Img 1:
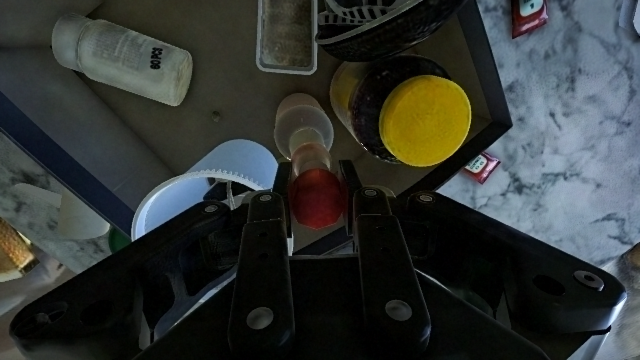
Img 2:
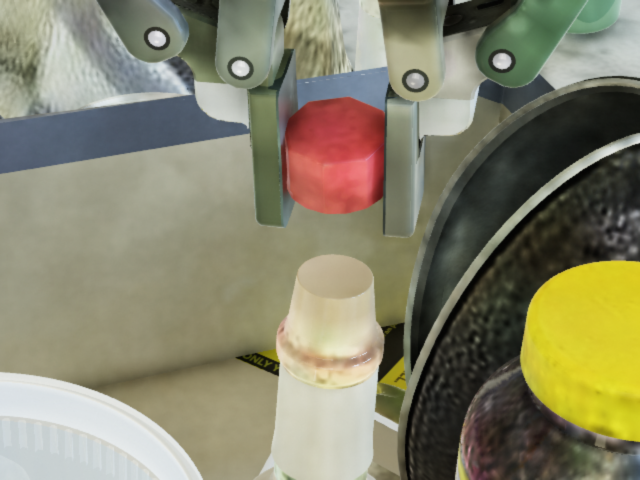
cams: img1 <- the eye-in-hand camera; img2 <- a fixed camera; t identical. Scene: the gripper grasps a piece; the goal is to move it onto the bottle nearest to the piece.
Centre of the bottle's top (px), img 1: [314, 175]
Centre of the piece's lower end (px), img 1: [316, 190]
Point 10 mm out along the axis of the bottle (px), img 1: [316, 181]
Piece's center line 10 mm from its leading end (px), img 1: [317, 202]
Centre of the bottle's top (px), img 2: [335, 276]
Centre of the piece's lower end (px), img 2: [338, 179]
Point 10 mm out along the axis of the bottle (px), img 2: [337, 241]
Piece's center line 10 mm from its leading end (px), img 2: [337, 145]
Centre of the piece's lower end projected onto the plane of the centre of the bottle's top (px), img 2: [331, 269]
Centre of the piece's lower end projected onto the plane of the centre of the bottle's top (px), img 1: [312, 171]
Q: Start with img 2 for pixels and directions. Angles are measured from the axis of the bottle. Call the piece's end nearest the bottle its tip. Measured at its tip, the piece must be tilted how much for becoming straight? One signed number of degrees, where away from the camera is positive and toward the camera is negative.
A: -7°
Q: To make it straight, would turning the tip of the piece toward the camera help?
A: Yes
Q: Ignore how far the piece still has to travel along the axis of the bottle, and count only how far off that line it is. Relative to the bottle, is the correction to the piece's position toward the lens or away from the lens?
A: Toward the lens
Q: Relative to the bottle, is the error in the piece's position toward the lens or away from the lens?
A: Away from the lens
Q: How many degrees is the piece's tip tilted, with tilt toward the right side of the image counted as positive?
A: 4°
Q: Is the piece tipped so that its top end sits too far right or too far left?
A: left
